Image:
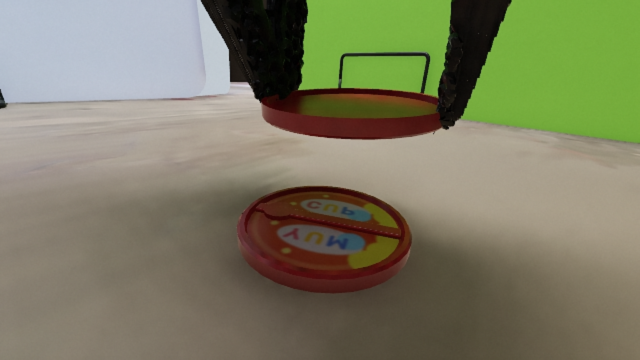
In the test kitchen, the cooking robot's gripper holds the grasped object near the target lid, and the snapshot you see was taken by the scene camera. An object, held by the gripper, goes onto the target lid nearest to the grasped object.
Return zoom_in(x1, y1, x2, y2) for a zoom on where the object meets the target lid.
zoom_in(180, 20, 510, 350)
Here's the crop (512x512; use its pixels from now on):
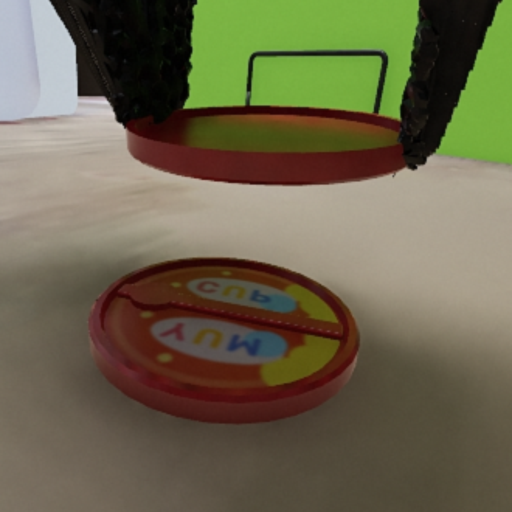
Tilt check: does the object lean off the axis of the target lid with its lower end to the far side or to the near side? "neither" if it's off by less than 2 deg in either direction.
far side
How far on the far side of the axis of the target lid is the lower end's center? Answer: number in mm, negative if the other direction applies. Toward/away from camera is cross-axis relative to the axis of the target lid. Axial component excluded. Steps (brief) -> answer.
Lower end at x=267, y=146, target lid at x=224, y=306
Gap along the axis ≈ 29.2 mm
Pushed straight on, it lands at x=254, y=289
Its miss has a component of 19.0 px to the far side
Scale that way ≈ 2.37 px/mm
Offset = 19.0 / 2.37 = 8.0 mm
=> +8.0
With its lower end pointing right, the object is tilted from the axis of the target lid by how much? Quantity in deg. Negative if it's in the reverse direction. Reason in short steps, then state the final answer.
Lower end at x=267, y=146
10 mm back along its center line: x=270, y=87
If it were straight, that would be at x=273, y=87
The difference has a component of 2.6 px left
At about 5.82 px/mm, that's 2.6 / 5.82 = 0.4 mm
Its back end leans asin(0.4 / 10) = 2° that way, so its lower end points right
=> +2
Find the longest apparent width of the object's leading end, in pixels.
288 px
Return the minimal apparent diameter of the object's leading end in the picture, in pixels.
62 px
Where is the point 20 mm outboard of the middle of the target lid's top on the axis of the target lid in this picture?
x=231, y=204
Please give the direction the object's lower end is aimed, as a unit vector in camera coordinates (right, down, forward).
[0.00, 0.90, 0.43]
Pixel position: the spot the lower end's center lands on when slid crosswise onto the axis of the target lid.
x=234, y=150
